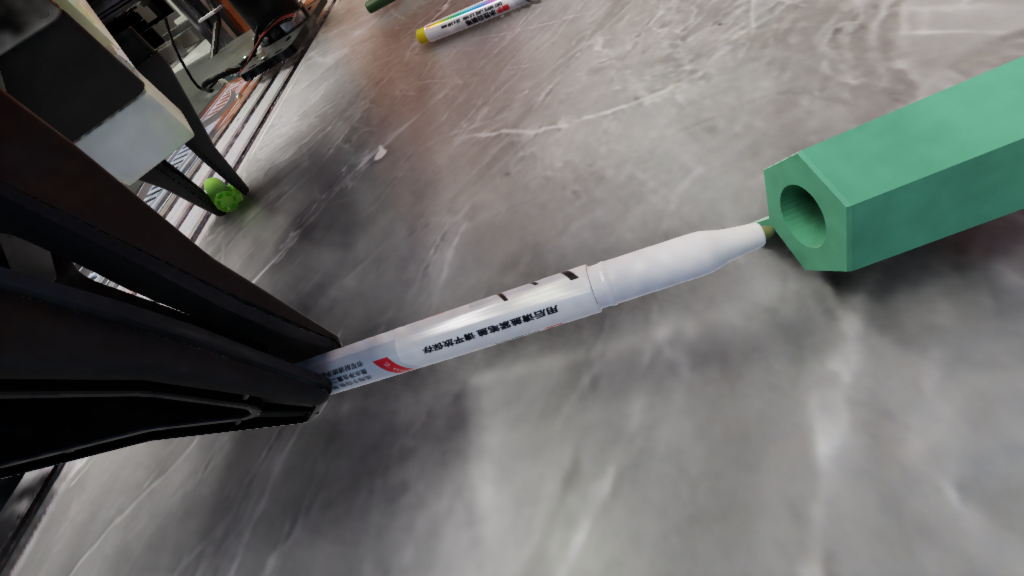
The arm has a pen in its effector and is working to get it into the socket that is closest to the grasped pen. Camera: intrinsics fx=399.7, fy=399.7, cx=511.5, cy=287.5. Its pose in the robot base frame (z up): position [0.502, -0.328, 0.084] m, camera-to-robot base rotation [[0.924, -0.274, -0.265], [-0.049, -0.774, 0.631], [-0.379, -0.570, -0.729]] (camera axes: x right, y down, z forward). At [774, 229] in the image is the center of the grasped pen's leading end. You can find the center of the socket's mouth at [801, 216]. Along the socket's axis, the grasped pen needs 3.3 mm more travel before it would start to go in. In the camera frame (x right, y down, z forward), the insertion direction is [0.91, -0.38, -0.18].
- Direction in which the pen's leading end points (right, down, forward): [0.91, -0.31, -0.29]
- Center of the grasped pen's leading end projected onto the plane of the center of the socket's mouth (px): [794, 221]
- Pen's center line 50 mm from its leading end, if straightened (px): [511, 333]
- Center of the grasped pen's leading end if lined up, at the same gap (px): [781, 224]

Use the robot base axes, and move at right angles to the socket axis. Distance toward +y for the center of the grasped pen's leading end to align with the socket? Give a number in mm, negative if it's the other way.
-1

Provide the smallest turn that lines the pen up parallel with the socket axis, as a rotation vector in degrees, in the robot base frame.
[0, 3, 7]

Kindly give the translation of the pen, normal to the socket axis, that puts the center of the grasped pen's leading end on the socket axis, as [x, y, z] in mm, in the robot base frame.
[0.2, -1.3, 2.3]

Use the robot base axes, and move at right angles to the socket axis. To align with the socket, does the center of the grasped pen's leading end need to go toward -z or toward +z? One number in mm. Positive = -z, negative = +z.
-2

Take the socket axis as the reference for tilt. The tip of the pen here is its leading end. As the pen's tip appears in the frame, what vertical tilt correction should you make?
Tip tilted up

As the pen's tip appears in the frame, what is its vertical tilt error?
Tip tilted down

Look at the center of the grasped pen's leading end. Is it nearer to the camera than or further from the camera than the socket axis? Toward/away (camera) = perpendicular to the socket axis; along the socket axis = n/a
Further

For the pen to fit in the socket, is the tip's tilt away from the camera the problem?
No

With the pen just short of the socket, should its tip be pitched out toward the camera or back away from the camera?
Back away from the camera

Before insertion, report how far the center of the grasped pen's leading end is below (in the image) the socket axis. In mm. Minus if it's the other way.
0
